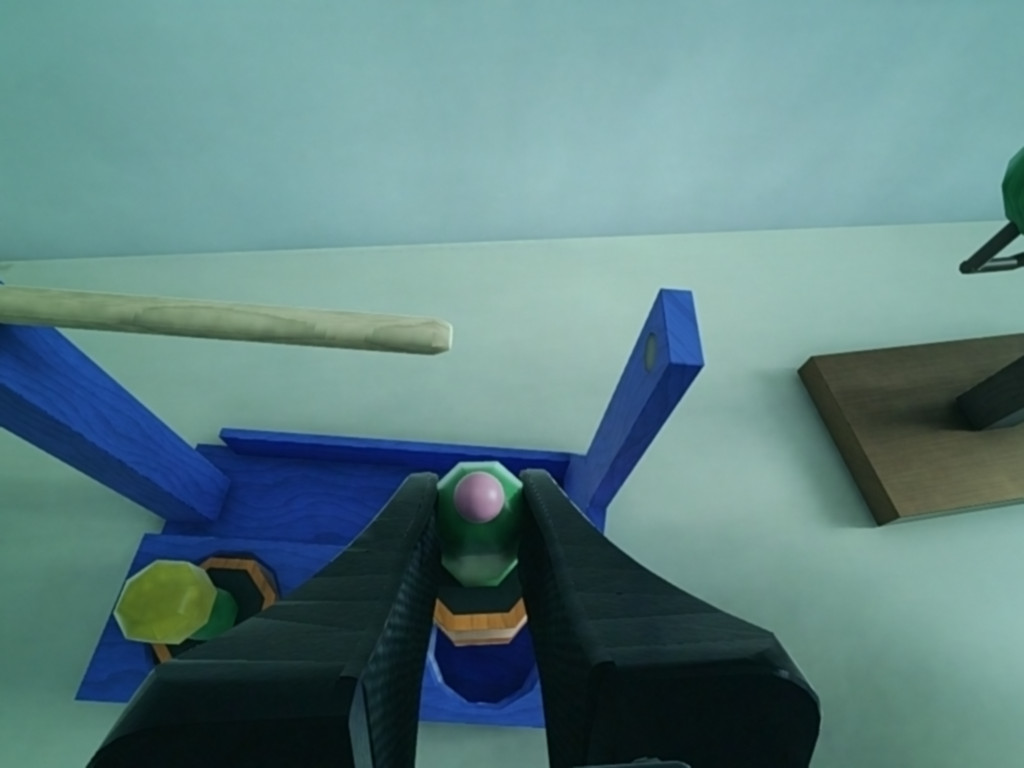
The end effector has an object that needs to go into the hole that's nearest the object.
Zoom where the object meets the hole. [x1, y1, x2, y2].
[310, 390, 660, 740]
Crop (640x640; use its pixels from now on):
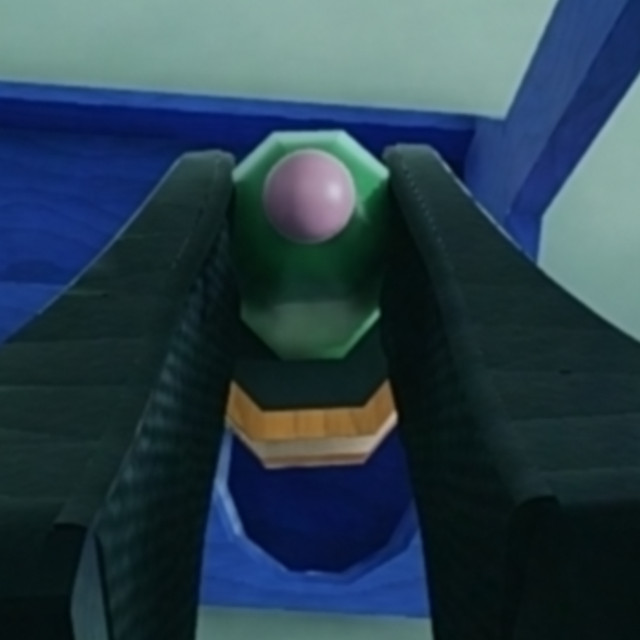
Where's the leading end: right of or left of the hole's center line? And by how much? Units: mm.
left, 3.0 mm
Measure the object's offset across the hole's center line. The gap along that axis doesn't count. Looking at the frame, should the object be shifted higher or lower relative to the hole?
Lower
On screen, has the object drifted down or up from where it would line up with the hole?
Up
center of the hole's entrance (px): (324, 445)
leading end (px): (312, 343)
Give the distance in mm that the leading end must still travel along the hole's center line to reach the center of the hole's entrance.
Can't tell exactly from nearly end-on: roughly 16 to 39 mm. A look from the side would help.
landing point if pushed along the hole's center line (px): (312, 371)
